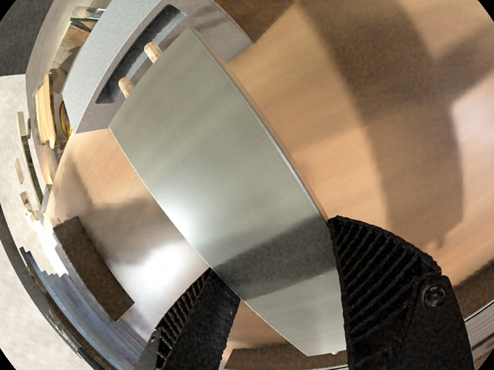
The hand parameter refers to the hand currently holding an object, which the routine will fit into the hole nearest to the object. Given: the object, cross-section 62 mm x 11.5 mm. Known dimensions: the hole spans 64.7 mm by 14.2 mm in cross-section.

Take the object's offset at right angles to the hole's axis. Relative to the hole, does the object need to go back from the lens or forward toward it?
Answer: Back from the lens, 3.4 mm.

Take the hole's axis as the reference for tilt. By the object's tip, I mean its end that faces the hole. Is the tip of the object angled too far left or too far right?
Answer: Too far left

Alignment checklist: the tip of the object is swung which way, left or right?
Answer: left

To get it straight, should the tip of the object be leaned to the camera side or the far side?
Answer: Lean it 5° to the far side.
